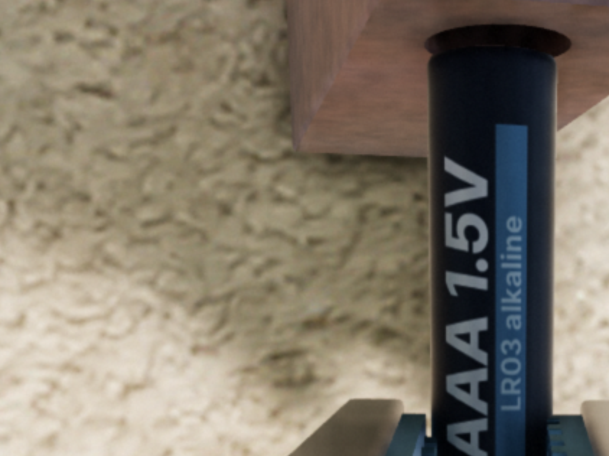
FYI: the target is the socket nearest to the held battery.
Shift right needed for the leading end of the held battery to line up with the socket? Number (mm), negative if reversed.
0.5
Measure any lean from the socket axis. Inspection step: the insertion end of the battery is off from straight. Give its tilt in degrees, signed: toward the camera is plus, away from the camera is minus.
3°
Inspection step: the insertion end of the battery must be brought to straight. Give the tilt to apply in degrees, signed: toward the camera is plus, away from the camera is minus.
-3°
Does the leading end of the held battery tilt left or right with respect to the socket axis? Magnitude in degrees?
Right, 1 deg
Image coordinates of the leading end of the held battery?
(492, 55)
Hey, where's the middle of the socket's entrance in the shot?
(497, 45)
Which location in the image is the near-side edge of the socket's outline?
(497, 23)
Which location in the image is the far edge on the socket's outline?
(498, 65)
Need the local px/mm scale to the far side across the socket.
3.5
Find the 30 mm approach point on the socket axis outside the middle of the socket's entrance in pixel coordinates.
(502, 433)
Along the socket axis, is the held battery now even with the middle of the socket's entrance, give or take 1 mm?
Yes
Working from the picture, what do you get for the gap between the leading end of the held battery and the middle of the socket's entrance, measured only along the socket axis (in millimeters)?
0.8 mm
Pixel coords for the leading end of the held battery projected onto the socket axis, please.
(498, 55)
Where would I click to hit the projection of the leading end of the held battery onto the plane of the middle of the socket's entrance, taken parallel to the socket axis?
(491, 45)
